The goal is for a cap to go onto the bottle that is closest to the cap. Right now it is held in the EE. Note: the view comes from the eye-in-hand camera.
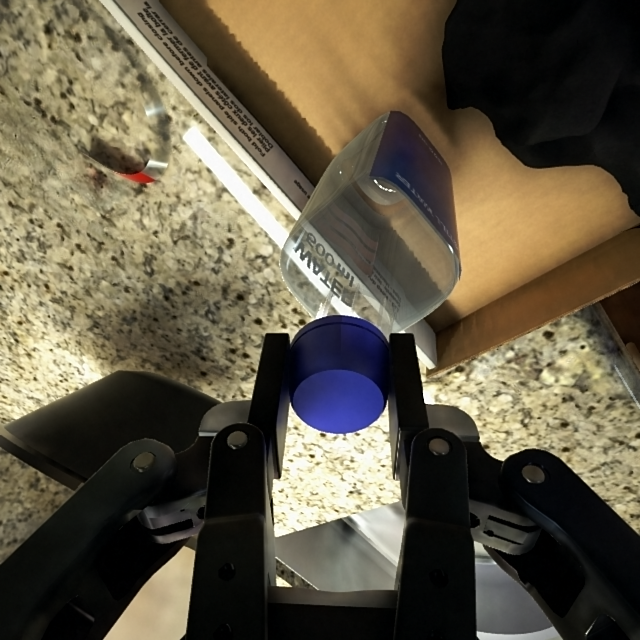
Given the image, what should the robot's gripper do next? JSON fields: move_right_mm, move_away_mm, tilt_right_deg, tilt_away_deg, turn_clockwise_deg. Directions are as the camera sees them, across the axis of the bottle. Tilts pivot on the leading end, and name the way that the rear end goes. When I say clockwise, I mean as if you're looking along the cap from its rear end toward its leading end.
{"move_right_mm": 2.1, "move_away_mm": -0.6, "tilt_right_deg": -8, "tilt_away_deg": 2, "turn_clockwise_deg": 0}
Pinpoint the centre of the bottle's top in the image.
(348, 345)
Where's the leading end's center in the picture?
(339, 354)
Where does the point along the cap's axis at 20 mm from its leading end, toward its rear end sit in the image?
(337, 399)
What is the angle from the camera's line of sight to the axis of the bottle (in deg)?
40°
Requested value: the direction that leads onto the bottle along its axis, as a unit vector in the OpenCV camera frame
[0.19, -0.58, 0.79]
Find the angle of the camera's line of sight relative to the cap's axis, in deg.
39°
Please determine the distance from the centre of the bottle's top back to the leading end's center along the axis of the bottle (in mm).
4.3 mm
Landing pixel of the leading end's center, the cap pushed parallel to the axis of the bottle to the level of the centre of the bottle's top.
(341, 345)
